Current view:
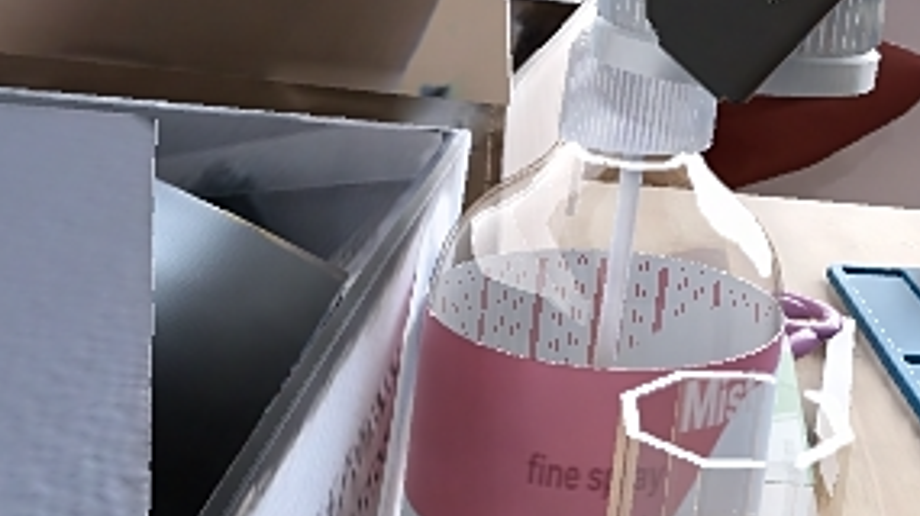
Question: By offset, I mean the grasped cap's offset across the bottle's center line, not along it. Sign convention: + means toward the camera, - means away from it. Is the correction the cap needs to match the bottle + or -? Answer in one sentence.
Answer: The correction is +.

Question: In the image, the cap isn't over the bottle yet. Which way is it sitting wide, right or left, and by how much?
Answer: Left, 5 mm

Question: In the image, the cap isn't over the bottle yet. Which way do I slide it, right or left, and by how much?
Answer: Right, 5 mm

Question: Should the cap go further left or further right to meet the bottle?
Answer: right
